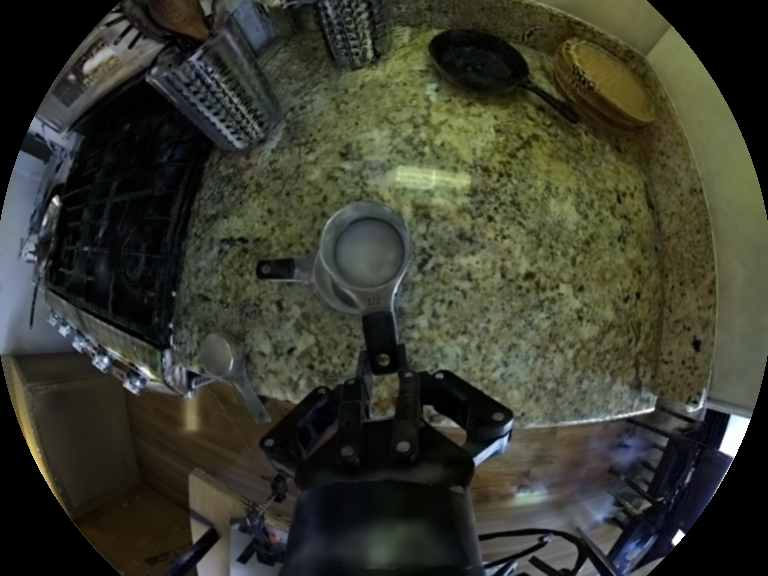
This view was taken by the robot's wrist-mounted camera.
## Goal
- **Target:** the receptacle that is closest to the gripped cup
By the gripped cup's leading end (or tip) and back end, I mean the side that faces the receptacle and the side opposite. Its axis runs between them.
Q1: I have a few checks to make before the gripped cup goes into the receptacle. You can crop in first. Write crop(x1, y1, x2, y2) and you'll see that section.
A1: crop(220, 130, 440, 350)
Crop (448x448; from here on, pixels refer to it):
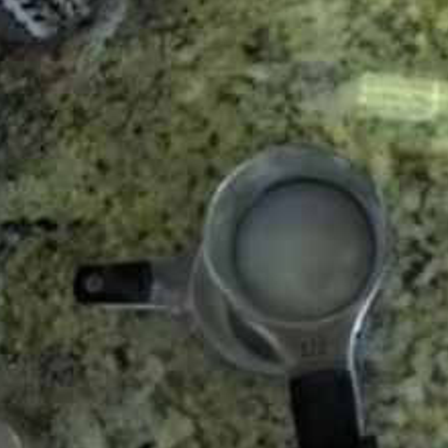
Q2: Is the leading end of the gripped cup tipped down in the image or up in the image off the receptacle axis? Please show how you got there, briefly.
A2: Leading end at (303, 248)
30 mm back along its center line: (296, 236)
If it were straight, that would be at (294, 232)
The difference has a component of 4.6 px down in the image
At about 2.55 px/mm, that's 4.6 / 2.55 = 1.8 mm
Its back end leans asin(1.8 / 30) = 3° that way, so its leading end points up in the image
=> Up
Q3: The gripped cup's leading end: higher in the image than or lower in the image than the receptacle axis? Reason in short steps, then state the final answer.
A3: Leading end at (303, 248), receptacle at (280, 281)
Gap along the axis ≈ 10.5 mm
Pushed straight in, it lands at (306, 253)
Its miss has a component of 27.6 px up in the image
Scale that way ≈ 2.18 px/mm
Offset = 27.6 / 2.18 = 12.7 mm
=> Higher
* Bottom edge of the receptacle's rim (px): (279, 375)
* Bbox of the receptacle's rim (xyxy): [192, 192, 373, 375]
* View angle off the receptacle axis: 13 degrees
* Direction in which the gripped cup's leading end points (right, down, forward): [0.04, 0.02, 1.00]
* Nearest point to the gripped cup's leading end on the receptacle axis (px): (276, 277)
